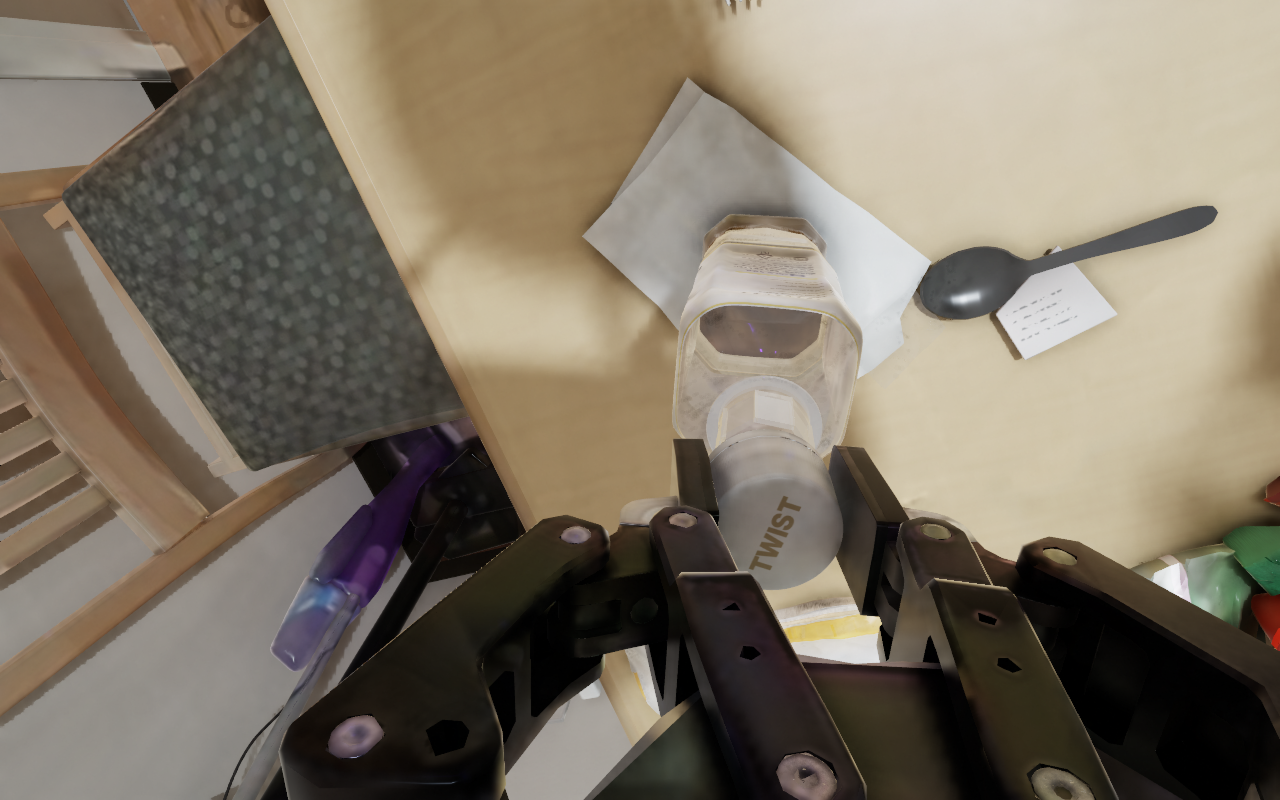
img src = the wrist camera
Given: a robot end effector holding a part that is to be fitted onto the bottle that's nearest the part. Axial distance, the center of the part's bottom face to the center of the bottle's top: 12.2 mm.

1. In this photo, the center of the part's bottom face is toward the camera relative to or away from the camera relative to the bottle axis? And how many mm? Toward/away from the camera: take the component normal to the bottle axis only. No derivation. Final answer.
Away, 0.2 mm

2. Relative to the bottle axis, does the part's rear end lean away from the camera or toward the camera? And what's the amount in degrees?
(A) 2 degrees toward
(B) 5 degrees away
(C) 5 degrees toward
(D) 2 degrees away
A

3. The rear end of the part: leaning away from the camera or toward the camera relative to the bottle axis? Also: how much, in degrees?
Toward, 2 degrees

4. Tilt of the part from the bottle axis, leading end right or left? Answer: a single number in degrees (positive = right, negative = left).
-8

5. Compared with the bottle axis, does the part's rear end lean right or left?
Right

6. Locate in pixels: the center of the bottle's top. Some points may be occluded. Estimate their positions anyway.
x=763, y=463

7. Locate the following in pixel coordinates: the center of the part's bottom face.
x=762, y=488

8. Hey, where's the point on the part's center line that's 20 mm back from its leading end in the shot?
x=775, y=532

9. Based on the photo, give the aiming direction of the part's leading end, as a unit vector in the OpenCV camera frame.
[0.02, -0.36, 0.93]

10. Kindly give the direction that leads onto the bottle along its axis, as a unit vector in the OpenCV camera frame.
[0.15, -0.40, 0.90]

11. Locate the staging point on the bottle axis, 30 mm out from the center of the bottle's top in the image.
x=764, y=529

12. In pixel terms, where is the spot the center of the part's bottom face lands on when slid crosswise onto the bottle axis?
x=763, y=488

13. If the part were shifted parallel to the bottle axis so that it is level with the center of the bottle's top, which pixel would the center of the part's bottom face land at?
x=762, y=464
